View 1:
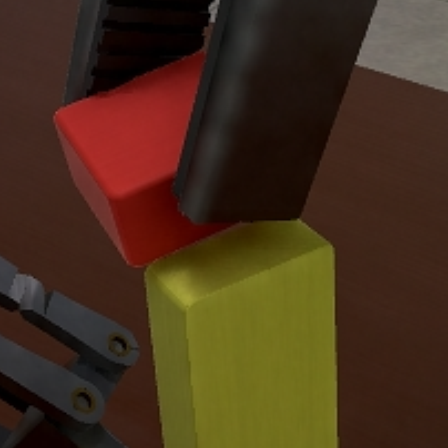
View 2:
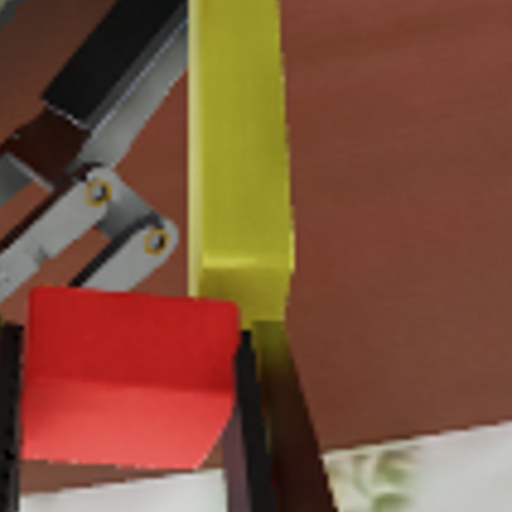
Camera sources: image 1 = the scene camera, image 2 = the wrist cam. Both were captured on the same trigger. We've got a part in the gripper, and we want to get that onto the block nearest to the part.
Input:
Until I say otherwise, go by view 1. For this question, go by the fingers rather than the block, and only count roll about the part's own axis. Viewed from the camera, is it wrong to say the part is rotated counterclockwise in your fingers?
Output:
Yes
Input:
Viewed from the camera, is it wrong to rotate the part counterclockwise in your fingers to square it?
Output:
No
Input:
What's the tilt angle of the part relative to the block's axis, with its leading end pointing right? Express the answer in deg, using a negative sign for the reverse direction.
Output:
8
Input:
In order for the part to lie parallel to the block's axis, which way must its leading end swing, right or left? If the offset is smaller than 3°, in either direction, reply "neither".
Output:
Left
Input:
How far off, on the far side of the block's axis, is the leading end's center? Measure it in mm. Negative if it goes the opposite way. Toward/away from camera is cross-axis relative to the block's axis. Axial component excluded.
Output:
15
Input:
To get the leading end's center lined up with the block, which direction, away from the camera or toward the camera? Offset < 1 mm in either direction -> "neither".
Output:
Toward
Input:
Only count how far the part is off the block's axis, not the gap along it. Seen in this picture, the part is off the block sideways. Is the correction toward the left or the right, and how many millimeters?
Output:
Toward the right, 9 mm
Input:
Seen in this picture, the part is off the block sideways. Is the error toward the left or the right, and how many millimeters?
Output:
Toward the left, 9 mm
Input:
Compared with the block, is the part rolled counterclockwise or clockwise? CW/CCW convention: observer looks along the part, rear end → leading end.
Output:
Clockwise
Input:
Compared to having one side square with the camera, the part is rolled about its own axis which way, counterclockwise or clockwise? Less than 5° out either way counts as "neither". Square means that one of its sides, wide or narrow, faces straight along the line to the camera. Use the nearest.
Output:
Counterclockwise
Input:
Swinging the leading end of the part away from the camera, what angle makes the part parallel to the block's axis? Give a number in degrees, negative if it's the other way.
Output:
-5
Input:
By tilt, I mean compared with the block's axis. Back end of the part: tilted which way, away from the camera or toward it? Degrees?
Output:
Toward the camera, 5°
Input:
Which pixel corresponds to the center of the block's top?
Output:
[239, 252]
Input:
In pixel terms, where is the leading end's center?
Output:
[180, 190]
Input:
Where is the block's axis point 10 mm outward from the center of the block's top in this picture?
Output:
[236, 199]
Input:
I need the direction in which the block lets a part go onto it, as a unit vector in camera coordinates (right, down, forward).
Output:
[0.05, 0.84, 0.54]
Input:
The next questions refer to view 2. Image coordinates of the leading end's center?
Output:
[120, 334]
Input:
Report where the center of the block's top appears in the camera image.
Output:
[238, 320]
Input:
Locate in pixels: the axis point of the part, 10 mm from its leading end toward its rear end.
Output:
[119, 397]
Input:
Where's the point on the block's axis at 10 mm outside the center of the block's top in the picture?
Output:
[240, 376]
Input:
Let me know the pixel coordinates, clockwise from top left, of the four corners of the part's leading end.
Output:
[29, 279], [243, 297], [199, 382], [9, 367]
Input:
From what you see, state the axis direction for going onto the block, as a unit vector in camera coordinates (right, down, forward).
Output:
[0.03, -0.76, 0.64]
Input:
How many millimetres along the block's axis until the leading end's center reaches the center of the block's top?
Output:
3 mm
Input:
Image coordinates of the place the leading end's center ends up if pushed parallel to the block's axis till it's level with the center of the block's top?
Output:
[120, 318]
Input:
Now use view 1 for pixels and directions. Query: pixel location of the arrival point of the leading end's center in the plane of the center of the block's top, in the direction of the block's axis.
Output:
[182, 205]
